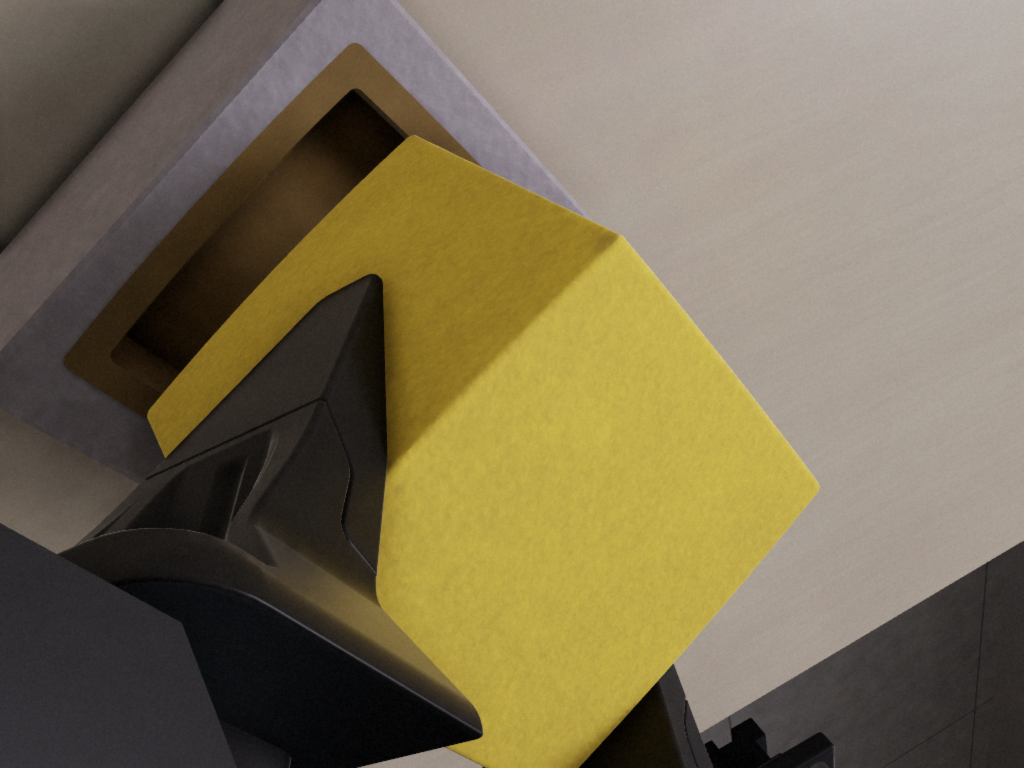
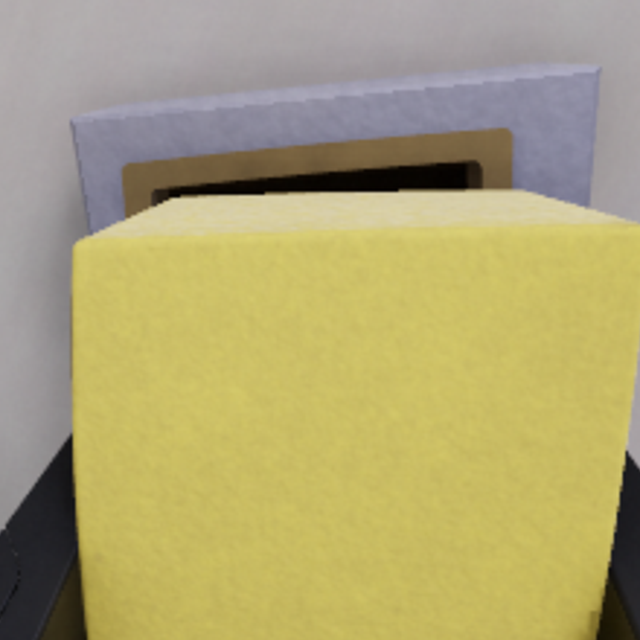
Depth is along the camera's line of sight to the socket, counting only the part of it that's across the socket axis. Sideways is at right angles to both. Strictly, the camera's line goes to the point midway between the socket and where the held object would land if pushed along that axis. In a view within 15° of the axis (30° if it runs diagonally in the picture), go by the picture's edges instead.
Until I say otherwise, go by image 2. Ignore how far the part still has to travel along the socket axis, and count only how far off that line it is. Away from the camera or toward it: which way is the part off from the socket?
away
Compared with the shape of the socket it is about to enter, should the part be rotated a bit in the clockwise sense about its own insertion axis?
No
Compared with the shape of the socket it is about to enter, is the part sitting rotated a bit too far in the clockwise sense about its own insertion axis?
Yes
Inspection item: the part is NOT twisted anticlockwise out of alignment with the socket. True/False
True
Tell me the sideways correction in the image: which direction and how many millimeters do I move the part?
Left, 4.0 mm
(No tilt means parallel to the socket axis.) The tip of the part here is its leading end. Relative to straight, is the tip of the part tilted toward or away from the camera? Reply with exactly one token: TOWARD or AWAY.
AWAY
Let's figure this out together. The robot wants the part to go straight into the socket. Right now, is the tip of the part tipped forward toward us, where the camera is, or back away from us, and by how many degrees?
Back away from us, 5 degrees.
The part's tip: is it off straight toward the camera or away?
Away, by 5°.
